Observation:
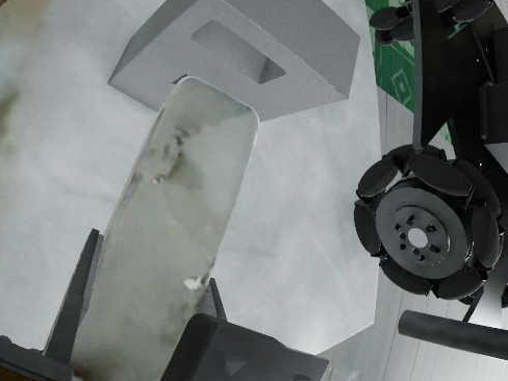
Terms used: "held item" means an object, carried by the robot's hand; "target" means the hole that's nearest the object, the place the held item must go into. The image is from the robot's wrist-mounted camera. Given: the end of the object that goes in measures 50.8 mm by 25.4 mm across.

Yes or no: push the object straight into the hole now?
No. Tilt the object's rear end 7° to the far side, pivoting on its leading end. Twist it 10° clockwise, as seen from its rear end. Shift the object 2.4 mm right and 12.5 mm to the near side. Then slide it straight in.

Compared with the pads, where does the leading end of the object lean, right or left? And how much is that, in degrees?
Right, 1°

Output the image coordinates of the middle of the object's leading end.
(215, 100)

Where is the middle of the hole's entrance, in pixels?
(238, 54)

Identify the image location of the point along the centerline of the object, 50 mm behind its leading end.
(185, 180)

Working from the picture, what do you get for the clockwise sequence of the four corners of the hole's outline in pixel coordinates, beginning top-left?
(188, 36), (213, 18), (288, 73), (259, 84)

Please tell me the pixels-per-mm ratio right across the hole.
1.9

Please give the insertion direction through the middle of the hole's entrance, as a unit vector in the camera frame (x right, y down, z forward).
[0.38, -0.91, 0.16]

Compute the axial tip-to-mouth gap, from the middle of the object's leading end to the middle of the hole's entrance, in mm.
25.9 mm

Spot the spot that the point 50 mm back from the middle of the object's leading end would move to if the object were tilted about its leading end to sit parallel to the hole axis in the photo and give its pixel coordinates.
(182, 183)

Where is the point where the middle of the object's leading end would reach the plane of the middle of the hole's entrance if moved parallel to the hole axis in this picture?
(230, 63)
